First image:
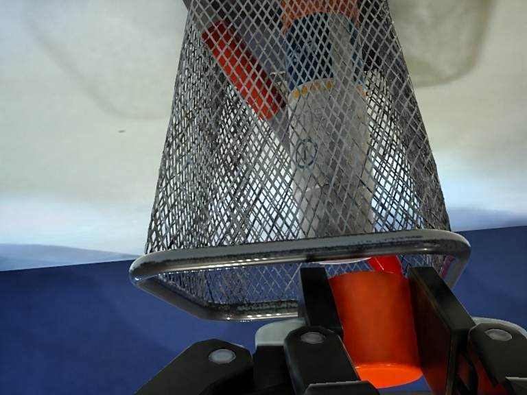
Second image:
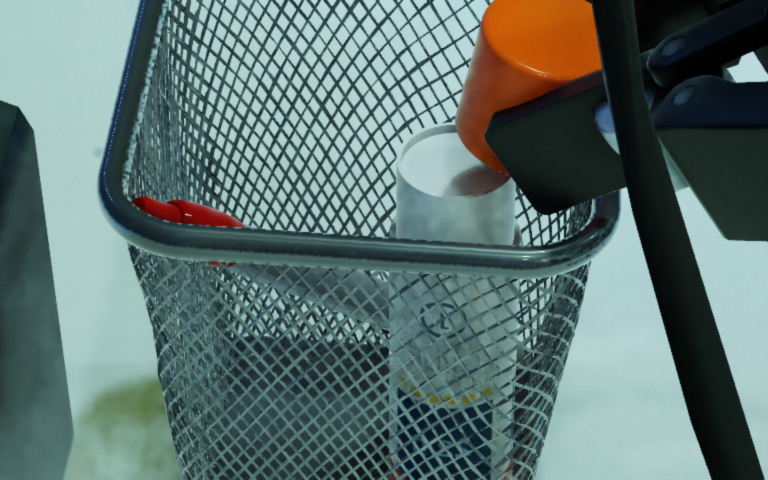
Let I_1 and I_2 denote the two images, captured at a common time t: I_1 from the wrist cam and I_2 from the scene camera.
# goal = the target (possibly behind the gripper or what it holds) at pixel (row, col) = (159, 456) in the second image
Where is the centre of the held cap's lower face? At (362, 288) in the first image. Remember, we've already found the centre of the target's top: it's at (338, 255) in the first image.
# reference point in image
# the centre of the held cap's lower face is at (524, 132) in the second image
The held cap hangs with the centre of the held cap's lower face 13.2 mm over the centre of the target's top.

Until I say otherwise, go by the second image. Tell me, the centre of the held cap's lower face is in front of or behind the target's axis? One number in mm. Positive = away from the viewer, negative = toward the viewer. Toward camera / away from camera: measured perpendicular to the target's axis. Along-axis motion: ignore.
-6.9

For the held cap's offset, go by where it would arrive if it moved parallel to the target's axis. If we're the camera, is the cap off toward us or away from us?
toward us

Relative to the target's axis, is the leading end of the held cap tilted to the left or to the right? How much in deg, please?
10° left

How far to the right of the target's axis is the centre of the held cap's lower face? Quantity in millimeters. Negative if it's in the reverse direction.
13.0

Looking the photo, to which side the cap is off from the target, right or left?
Right

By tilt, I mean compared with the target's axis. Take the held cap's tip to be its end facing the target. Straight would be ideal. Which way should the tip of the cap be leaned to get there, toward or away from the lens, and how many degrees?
Toward the lens, 2°
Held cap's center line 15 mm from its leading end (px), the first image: (367, 340)
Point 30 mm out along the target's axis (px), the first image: (346, 354)
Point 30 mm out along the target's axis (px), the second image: (459, 37)
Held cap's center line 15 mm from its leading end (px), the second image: (541, 73)
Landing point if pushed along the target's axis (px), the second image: (521, 184)
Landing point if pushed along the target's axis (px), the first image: (358, 243)
